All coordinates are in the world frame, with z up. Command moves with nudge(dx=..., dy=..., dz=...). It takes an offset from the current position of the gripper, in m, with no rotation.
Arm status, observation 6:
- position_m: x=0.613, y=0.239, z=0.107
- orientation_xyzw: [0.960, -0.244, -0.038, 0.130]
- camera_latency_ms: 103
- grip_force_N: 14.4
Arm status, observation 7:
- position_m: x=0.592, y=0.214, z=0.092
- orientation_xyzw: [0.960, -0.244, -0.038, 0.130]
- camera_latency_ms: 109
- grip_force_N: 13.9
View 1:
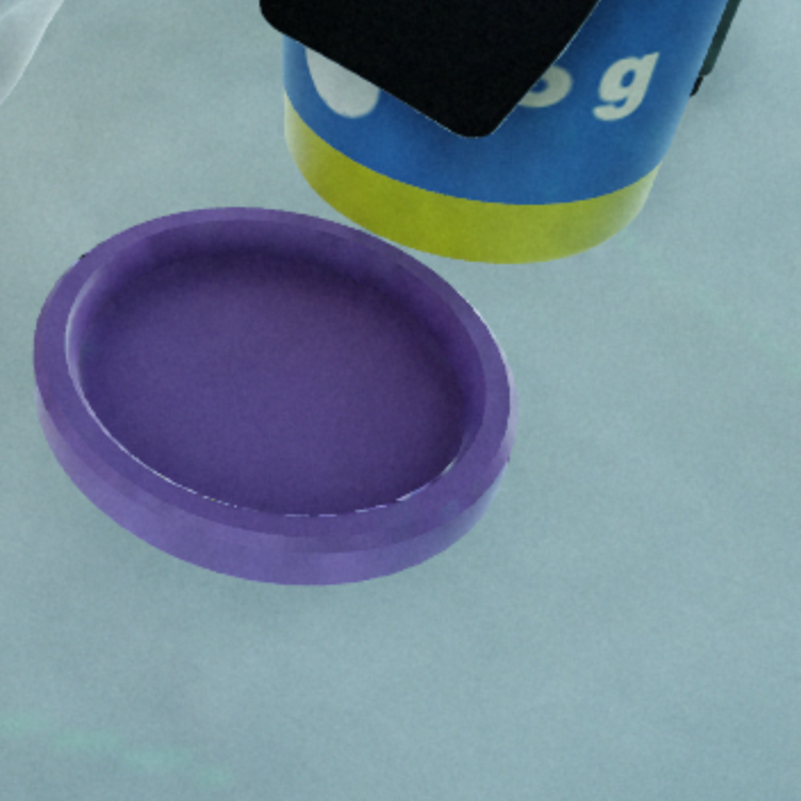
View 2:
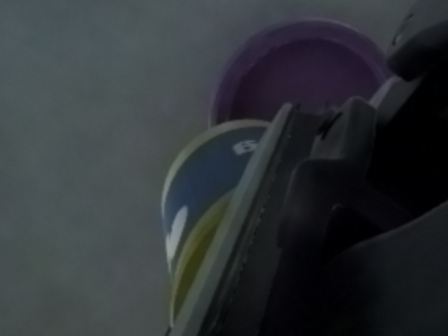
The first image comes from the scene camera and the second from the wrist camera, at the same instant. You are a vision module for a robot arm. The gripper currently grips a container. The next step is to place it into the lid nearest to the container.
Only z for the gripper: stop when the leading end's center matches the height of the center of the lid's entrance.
nudge(dx=0.000, dy=0.000, dz=-0.016)
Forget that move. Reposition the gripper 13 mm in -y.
nudge(dx=0.000, dy=-0.013, dz=0.000)
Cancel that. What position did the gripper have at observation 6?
x=0.613, y=0.239, z=0.107
